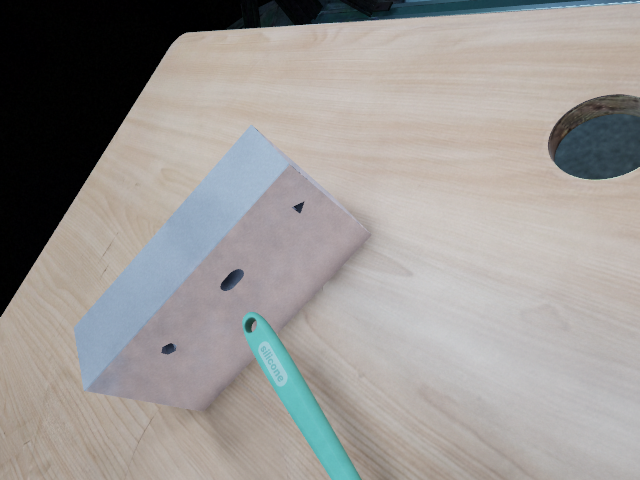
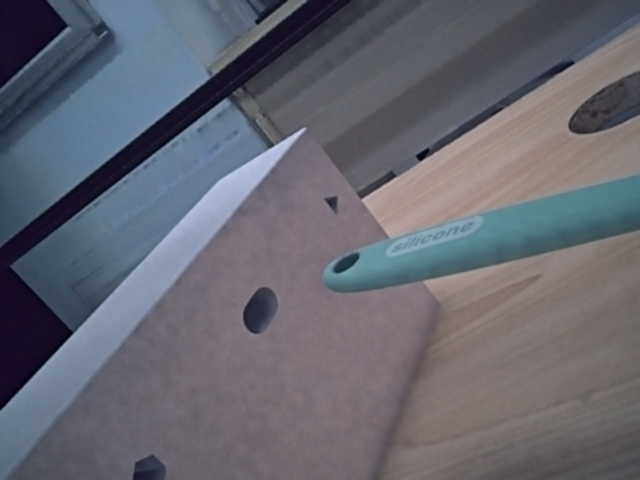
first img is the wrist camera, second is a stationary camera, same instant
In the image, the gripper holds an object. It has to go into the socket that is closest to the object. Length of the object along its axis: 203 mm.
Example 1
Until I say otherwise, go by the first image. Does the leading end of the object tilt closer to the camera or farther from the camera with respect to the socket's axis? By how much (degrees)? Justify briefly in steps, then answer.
If it were straight, the object would be seen about 50° from end-on
It's seen about 56° from end-on
Its tail end leans 56 - 50 = 6° farther from the camera, so its leading end points closer to the camera
=> Closer, 6°
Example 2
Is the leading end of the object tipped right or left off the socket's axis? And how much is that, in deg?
Left, 2°
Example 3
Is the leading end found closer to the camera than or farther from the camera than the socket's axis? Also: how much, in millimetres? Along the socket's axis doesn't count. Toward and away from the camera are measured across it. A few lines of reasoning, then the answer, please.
The first image: leading end at [247, 314], socket at [232, 280]
The second image: leading end at [327, 277], socket at [260, 310]
Let g be the gap along the axis, d the offset away from the first image's camera, and s the offset to the right in the first image
s ≈ -1.9 mm
In the first image it looks 19.0 mm out along the axis: 0.71 g + 0.7 d = 19.0
In the second image it looks -1.8 mm across the axis (down is positive): 1.0 d - 0.03 s = -1.8
Solving: g = 28.6 mm, d = -1.9 mm
=> Closer, 1.9 mm
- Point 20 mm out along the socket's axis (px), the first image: [245, 303]
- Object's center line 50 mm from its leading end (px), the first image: [296, 395]
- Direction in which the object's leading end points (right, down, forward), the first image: [-0.52, -0.61, 0.60]
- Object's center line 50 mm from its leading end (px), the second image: [517, 231]
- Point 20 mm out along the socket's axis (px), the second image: [310, 291]
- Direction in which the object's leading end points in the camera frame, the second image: [-0.76, 0.22, 0.61]
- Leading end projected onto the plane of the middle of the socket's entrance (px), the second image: [253, 305]
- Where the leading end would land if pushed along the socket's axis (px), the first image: [228, 279]
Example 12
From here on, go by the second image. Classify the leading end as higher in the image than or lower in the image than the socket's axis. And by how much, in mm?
Higher, 1.8 mm
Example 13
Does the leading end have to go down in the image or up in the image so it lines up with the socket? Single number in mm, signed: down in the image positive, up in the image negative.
1.8
